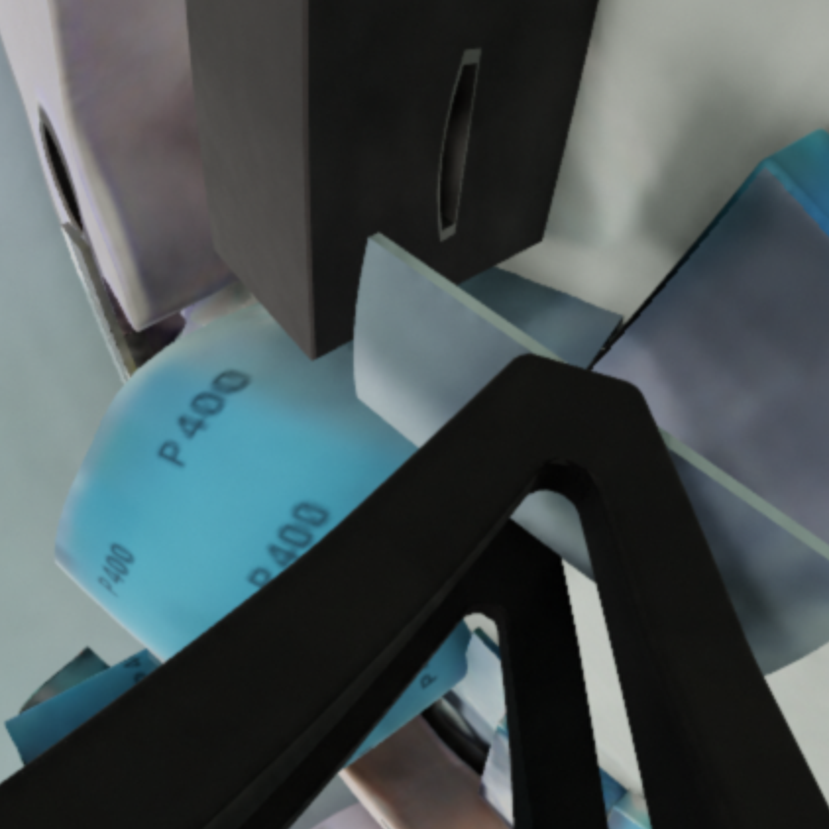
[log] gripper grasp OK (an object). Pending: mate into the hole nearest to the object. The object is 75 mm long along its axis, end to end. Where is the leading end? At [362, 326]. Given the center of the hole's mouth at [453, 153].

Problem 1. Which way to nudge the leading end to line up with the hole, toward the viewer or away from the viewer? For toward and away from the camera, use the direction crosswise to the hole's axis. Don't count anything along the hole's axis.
away

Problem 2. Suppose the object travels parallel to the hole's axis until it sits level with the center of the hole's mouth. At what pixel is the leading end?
[282, 246]

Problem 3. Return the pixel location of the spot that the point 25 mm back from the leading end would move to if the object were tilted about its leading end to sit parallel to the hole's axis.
[479, 442]

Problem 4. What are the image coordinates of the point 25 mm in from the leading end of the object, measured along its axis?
[499, 429]

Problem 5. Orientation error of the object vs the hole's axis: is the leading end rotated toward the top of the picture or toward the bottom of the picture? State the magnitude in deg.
down, 6°

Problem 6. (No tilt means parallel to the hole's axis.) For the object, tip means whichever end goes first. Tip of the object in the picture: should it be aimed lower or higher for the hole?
higher

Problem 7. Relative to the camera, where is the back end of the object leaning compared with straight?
Away from the camera

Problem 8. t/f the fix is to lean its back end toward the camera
true

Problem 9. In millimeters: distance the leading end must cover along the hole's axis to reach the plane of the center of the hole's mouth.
22 mm

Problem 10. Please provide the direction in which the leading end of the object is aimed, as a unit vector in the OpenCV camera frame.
[-0.76, -0.55, 0.35]
